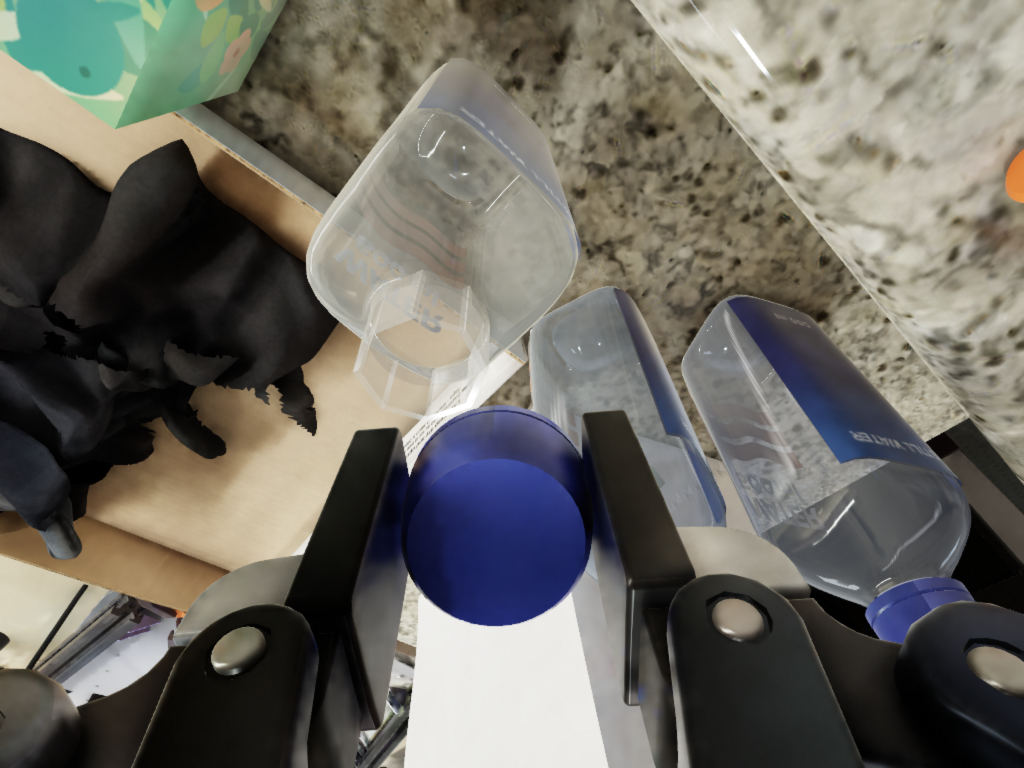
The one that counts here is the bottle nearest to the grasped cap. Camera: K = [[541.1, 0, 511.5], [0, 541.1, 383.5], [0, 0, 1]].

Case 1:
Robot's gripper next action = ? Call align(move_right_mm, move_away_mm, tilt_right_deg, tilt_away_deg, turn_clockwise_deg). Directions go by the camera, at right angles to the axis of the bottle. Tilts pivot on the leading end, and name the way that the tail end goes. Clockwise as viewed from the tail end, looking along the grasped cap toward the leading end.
align(-16.3, -10.6, 4, 27, 0)

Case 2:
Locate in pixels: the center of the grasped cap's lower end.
x=499, y=490

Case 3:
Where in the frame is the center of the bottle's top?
x=421, y=370

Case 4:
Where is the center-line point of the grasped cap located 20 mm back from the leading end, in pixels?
x=495, y=540

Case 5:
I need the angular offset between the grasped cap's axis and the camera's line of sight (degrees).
20°

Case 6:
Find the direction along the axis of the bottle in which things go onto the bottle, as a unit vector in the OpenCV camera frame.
[-0.02, -0.60, 0.80]

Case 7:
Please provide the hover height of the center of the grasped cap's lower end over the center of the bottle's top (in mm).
19.3 mm

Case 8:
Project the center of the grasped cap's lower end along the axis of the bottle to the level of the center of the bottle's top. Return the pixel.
x=499, y=419
